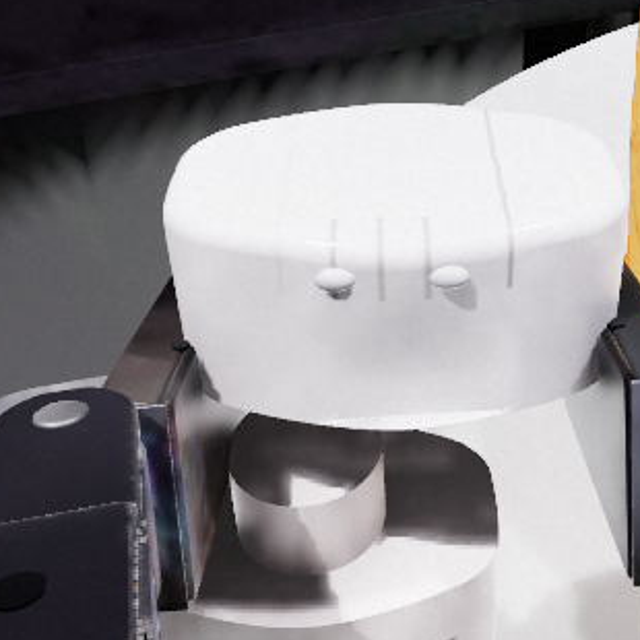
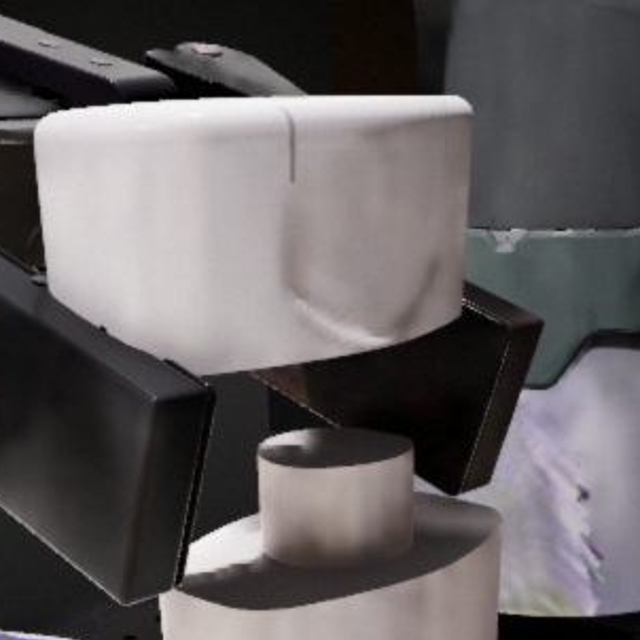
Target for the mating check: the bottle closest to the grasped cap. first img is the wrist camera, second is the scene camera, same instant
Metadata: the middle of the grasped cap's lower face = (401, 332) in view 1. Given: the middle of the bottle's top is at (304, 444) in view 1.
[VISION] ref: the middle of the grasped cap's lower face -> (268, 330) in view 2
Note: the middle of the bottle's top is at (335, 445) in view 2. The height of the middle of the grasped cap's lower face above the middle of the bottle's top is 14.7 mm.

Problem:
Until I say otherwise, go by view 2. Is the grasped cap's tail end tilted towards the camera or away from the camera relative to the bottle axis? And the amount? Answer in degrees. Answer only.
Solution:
towards, 2 degrees
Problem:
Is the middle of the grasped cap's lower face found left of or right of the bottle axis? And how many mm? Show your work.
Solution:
Lower end at (268, 330), bottle at (335, 445)
Gap along the axis ≈ 14.7 mm
Pushed straight on, it lands at (274, 469)
Its miss has a component of 61.7 px left
Scale that way ≈ 8.95 px/mm
Offset = 61.7 / 8.95 = 6.9 mm
So: left, 6.9 mm
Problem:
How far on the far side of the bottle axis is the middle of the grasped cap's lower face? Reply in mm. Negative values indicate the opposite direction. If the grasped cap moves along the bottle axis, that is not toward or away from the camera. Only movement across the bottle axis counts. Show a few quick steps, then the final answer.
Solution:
View 2: lower end at (268, 330), bottle at (335, 445)
View 1: lower end at (401, 332), bottle at (304, 444)
Let g be the gap along the axis, d the offset away from view 2's camera, and s the offset to the right in view 2
s ≈ -6.9 mm
In view 2 it looks 11.9 mm out along the axis: 0.97 g + 0.24 d + 0.01 s = 11.9
In view 1 it looks 11.9 mm across the axis (right is positive): -0.8 d - 0.6 s = 11.9
Solving: g = 14.7 mm, d = -9.7 mm
So: -9.7
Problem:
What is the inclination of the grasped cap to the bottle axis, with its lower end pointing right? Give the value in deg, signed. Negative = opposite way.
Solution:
-2
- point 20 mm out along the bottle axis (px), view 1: (290, 310)
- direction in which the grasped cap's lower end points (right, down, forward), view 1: [0.00, 0.88, 0.47]
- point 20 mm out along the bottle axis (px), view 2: (331, 263)
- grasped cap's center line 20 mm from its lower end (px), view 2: (265, 117)
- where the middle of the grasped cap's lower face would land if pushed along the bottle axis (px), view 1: (404, 427)
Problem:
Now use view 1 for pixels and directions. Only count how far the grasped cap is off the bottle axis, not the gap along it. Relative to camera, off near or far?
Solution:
Far
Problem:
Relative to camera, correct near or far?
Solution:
Near
